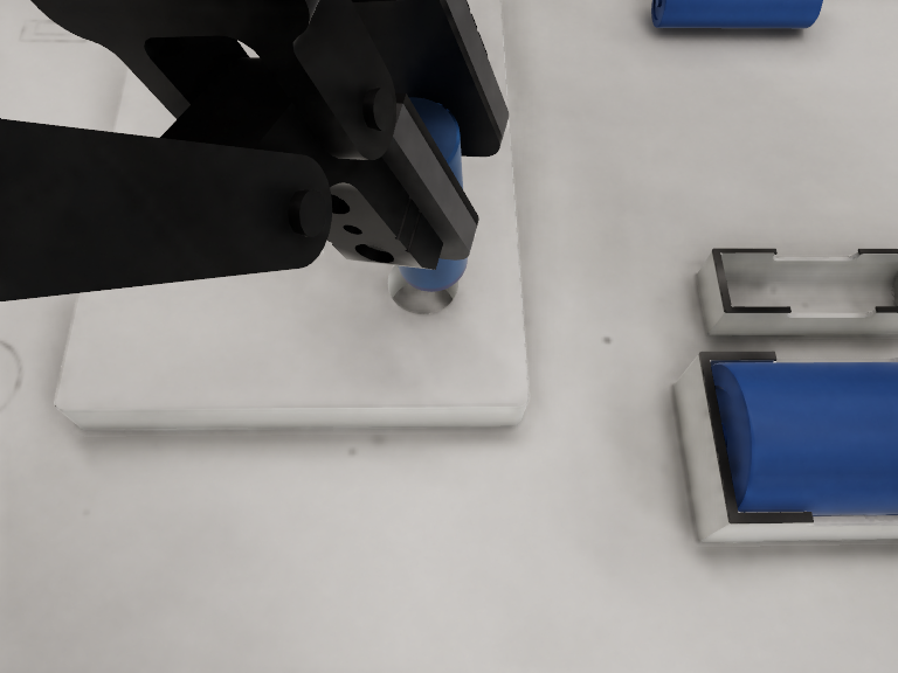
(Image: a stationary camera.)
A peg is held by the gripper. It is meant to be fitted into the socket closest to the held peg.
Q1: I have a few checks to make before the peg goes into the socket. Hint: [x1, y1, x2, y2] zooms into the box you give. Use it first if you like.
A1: [330, 180, 500, 350]
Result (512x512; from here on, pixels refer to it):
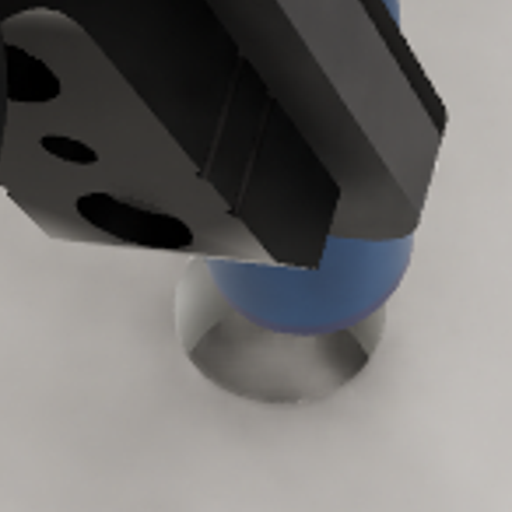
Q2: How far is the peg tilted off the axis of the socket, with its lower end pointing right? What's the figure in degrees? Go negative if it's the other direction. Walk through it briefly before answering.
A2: Lower end at (308, 239)
10 mm back along its center line: (297, 181)
If it were straight, that would be at (311, 166)
The difference has a component of 13.4 px left
At about 13.96 px/mm, that's 13.4 / 13.96 = 1.0 mm
Its tail end leans asin(1.0 / 10) = 6° that way, so its lower end points right
=> 6
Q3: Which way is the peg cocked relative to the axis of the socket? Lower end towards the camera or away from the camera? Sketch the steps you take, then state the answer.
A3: If it were straight, the peg would be seen about 32° from end-on
It's seen about 25° from end-on
Its tail end leans 32 - 25 = 7° towards the camera, so its lower end points away from the camera
=> away
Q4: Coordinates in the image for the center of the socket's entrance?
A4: (279, 309)
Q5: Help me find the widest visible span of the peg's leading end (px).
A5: 211 px
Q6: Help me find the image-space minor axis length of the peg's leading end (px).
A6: 192 px
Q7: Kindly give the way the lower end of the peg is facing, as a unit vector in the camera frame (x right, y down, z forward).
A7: [0.06, 0.32, 0.95]
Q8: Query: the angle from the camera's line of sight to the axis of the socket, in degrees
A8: 30°
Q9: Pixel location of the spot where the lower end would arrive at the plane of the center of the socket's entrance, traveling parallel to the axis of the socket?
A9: (306, 320)
